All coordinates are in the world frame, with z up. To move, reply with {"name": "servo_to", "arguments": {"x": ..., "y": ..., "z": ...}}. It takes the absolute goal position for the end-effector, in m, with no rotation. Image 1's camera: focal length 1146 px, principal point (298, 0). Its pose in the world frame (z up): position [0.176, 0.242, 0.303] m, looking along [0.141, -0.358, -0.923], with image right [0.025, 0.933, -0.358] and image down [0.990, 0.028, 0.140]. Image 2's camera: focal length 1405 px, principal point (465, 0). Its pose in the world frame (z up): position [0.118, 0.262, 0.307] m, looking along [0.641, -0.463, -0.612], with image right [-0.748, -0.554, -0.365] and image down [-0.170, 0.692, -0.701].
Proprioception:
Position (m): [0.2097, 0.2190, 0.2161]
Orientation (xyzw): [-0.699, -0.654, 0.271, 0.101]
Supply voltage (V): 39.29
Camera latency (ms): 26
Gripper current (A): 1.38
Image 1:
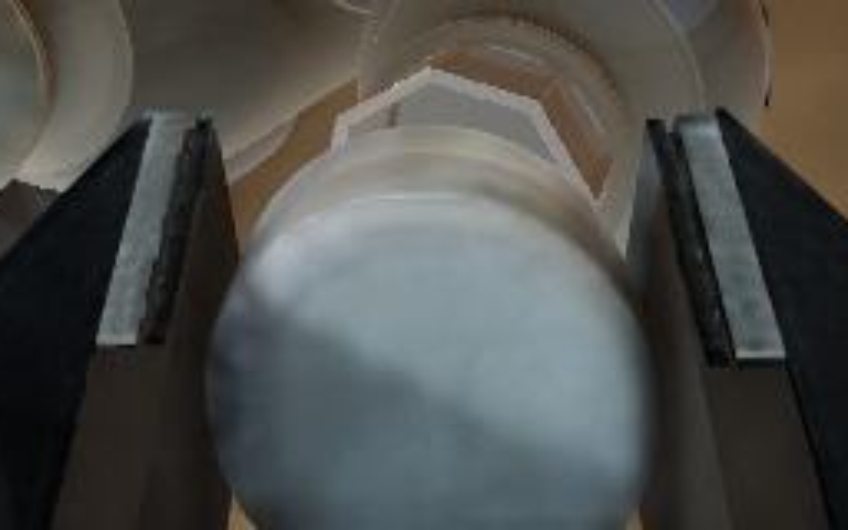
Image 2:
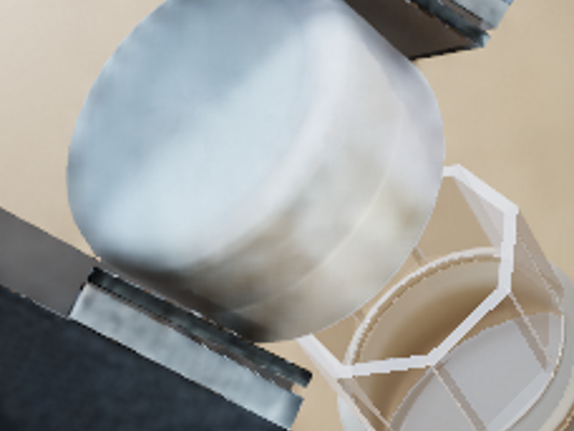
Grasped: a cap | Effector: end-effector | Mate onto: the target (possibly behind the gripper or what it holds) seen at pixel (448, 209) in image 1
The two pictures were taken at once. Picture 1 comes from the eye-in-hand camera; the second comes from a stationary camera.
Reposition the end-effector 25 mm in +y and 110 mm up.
{"name": "servo_to", "arguments": {"x": 0.2097, "y": 0.2440, "z": 0.3261}}
